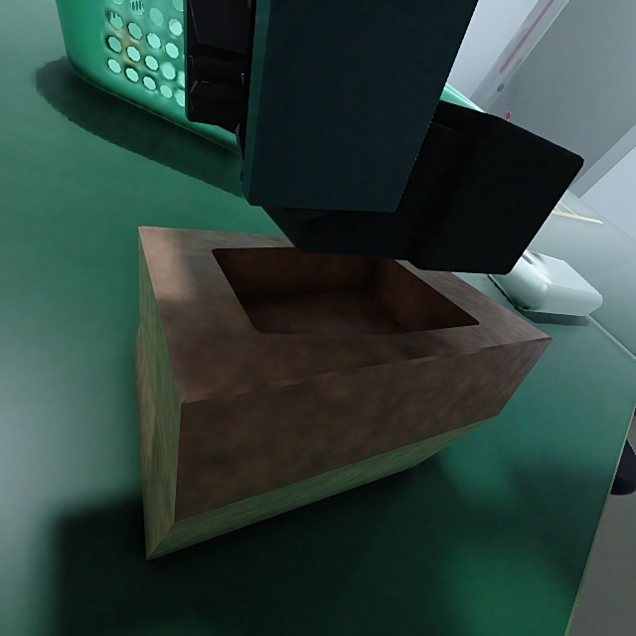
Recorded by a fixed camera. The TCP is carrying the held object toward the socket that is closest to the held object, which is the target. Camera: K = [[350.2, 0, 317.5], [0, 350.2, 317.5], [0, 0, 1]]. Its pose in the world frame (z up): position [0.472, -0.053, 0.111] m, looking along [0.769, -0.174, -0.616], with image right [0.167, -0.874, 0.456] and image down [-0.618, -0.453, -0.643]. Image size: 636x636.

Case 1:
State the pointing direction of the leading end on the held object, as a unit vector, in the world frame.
[-0.13, -0.19, -0.97]
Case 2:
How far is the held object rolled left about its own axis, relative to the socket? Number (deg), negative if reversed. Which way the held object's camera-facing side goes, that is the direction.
-0.4
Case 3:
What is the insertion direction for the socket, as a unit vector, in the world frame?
[-0.16, -0.25, -0.95]
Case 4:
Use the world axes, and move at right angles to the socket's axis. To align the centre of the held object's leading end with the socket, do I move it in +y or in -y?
+y
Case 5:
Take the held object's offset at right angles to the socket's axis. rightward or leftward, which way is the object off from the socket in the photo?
rightward
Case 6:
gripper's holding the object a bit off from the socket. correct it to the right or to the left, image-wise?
to the left
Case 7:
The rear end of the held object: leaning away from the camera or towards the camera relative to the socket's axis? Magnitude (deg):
towards, 1.4°
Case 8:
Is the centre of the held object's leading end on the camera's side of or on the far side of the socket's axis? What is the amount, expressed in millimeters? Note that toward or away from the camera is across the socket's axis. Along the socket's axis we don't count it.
far side, 2 mm
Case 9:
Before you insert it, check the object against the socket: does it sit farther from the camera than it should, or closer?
Farther
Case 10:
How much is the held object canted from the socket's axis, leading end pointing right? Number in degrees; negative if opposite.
-4.0
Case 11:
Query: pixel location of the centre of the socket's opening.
[343, 282]
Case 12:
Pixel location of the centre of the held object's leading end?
[373, 227]
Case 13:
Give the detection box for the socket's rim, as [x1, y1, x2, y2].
[212, 246, 470, 334]
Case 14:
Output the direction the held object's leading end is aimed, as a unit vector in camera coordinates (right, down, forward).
[-0.30, 0.79, 0.53]
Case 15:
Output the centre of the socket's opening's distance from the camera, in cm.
9.8 cm
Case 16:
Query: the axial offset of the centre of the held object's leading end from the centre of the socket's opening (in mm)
16 mm
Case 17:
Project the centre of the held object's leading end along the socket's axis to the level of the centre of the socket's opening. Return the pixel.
[354, 282]
